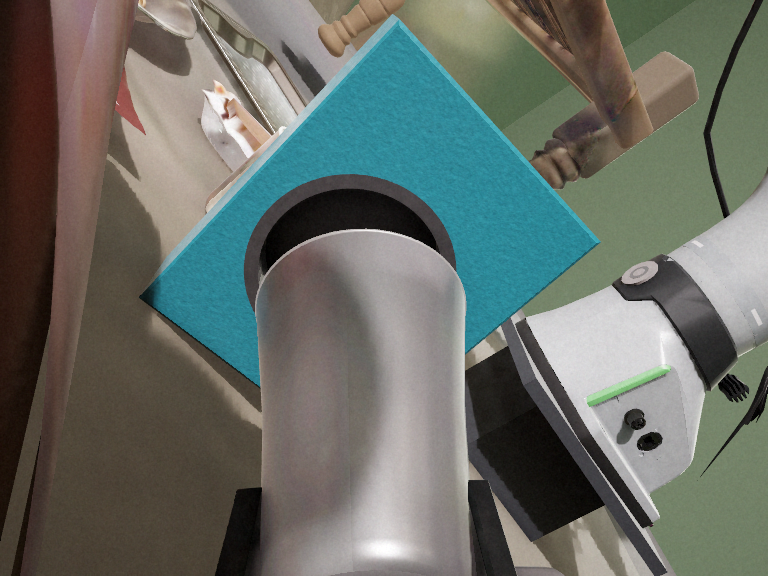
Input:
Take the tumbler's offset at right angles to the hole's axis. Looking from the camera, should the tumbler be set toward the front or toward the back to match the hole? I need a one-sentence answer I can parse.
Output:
It should be set toward the back.
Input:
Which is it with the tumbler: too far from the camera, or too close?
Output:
Too close to the camera, 3.4 mm.
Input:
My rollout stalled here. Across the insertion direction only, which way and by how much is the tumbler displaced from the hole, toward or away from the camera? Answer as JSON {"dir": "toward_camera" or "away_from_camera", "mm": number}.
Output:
{"dir": "toward_camera", "mm": 3.4}
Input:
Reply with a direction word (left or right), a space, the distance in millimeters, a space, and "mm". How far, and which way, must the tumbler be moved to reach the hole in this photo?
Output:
left 4.1 mm
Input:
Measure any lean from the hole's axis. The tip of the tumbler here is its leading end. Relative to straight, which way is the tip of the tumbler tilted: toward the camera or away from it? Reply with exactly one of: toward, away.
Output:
toward
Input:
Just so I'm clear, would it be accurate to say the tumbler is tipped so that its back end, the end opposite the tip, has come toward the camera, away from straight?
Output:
No
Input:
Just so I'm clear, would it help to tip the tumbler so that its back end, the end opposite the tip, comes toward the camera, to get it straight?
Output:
Yes
